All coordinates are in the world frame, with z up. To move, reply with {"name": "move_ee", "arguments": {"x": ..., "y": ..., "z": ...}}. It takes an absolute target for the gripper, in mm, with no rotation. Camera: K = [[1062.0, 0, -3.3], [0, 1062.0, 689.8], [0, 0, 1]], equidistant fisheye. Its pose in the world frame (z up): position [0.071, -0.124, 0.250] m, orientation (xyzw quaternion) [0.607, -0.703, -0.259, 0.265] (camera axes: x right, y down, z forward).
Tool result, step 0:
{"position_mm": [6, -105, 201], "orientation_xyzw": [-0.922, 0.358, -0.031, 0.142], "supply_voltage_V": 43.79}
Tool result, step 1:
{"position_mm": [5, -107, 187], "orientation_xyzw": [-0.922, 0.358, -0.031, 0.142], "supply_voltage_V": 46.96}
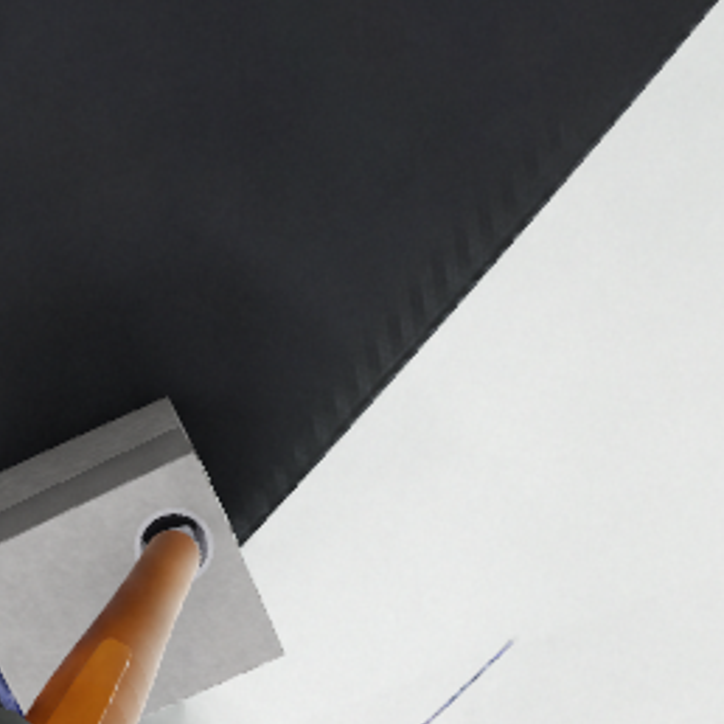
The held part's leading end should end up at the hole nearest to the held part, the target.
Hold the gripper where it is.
{"name": "move_ee", "arguments": {"x": 5, "y": -107, "z": 187}}

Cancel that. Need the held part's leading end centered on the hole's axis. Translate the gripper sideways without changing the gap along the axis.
{"name": "move_ee", "arguments": {"x": 2, "y": -104, "z": 188}}

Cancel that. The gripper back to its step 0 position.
{"name": "move_ee", "arguments": {"x": 6, "y": -105, "z": 201}}
